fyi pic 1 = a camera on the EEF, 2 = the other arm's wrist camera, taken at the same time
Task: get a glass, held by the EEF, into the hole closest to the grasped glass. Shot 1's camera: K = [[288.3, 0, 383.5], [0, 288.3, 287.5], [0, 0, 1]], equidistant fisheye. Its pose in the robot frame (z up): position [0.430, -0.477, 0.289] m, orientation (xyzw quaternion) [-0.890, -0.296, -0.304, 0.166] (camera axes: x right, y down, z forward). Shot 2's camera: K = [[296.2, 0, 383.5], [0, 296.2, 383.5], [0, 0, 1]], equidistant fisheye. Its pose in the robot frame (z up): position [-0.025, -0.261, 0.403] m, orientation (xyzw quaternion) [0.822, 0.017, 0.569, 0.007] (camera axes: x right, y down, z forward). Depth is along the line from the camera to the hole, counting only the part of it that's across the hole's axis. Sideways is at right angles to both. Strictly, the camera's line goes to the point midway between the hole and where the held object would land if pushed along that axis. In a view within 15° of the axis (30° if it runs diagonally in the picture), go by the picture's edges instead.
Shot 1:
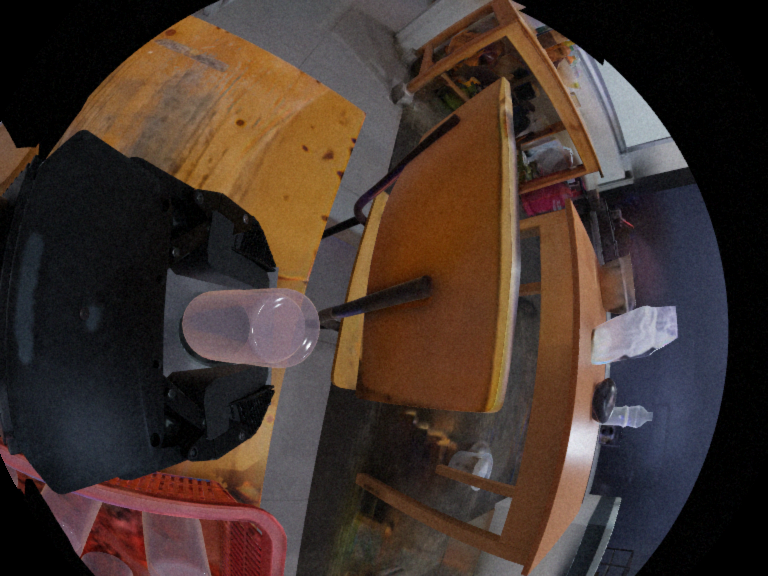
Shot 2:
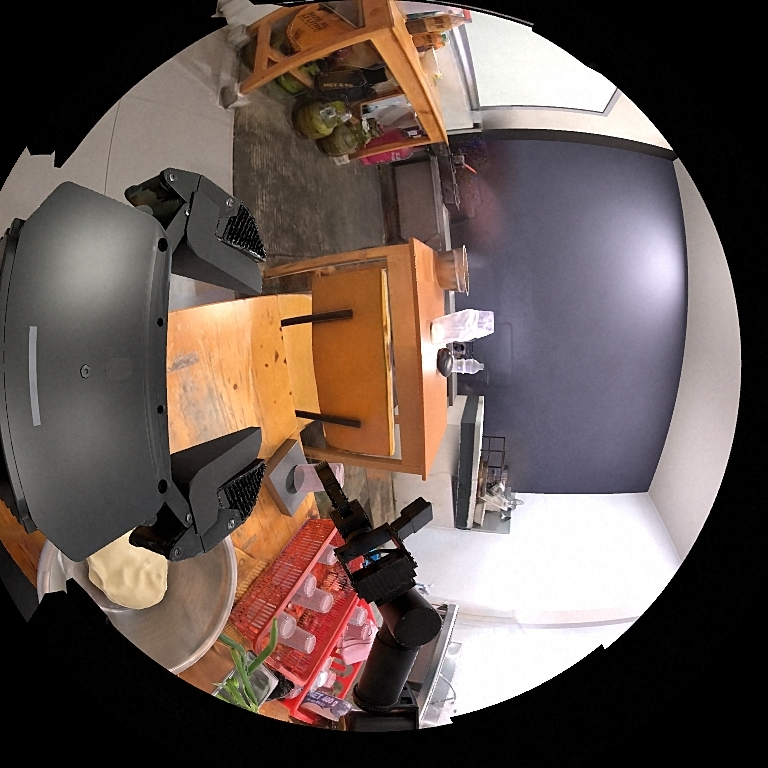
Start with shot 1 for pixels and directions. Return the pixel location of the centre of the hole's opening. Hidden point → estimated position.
(216,333)
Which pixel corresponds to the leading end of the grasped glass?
(218,325)
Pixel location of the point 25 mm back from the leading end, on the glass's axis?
(232,326)
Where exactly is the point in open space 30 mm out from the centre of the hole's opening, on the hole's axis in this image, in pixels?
(221,334)
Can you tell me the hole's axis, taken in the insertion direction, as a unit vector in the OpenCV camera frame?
[-0.64, 0.12, 0.76]
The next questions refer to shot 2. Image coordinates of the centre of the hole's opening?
(295,479)
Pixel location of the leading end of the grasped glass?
(299,478)
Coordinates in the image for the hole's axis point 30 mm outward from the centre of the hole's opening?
(307,482)
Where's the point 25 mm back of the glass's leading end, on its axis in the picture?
(310,478)
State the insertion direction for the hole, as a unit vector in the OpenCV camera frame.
[-0.94, -0.03, 0.35]
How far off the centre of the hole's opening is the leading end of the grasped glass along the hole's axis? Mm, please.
Can't tell exactly at this size: probably 0 to 61 mm. A closer look would help.
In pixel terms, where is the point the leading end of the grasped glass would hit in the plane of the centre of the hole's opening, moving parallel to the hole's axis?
(294,477)
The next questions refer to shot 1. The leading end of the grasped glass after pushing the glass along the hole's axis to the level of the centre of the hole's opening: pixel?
(216,325)
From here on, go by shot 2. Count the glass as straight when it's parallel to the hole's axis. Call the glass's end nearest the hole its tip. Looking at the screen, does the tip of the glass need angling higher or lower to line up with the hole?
Higher
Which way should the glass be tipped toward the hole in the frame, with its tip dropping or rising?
rising
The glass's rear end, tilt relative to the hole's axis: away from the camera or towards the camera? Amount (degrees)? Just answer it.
11° away
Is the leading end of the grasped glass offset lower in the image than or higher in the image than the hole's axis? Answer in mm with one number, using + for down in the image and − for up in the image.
-3
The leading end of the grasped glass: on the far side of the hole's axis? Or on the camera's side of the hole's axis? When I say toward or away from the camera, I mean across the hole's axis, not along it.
Camera's side
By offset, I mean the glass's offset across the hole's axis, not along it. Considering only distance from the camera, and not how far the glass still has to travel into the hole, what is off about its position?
It is too close to the camera
